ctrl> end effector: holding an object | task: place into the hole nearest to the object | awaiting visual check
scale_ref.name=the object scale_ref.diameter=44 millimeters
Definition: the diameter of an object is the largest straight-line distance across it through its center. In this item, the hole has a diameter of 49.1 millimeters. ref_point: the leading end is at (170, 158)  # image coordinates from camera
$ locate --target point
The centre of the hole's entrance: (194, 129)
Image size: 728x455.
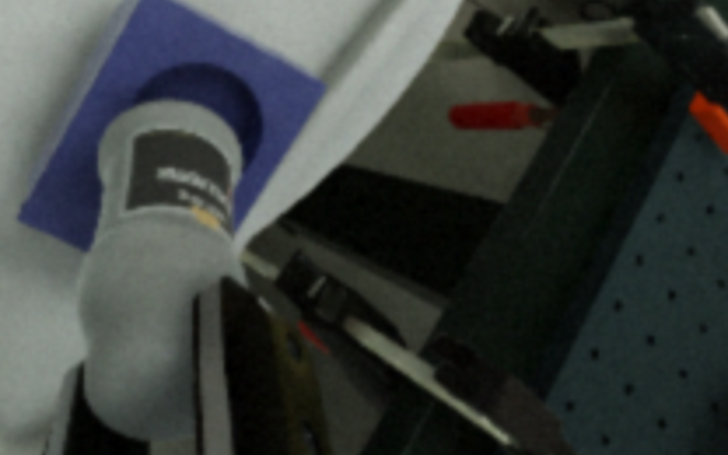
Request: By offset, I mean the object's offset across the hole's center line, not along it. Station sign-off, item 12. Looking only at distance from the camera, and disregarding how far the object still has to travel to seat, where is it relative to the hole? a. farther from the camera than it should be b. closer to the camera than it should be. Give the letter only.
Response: b
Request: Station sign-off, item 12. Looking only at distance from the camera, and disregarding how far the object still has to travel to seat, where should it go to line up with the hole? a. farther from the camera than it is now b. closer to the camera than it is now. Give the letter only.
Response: a
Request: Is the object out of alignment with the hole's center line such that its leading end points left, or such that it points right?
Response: right
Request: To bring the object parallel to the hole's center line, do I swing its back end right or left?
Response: right
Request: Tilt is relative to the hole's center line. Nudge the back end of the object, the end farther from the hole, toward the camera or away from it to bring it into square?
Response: Toward the camera
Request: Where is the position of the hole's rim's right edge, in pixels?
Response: (262, 118)
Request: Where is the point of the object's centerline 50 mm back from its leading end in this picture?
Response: (161, 305)
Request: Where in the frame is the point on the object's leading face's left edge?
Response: (100, 165)
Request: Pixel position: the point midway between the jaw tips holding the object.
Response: (168, 338)
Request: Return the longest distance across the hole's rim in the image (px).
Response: 138 px
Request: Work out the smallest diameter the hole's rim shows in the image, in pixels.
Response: 129 px
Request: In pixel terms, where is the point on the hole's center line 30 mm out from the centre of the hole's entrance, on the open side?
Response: (203, 168)
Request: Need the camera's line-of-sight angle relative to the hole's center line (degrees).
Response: 23 deg
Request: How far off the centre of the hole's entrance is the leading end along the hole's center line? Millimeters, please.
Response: Unclear from this far: probably 20 to 40 mm. A closer look would help.
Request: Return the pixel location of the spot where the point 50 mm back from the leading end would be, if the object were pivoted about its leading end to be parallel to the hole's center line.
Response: (179, 262)
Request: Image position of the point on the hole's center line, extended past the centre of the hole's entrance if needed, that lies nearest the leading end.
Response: (201, 160)
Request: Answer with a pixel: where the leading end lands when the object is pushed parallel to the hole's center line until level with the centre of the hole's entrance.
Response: (167, 127)
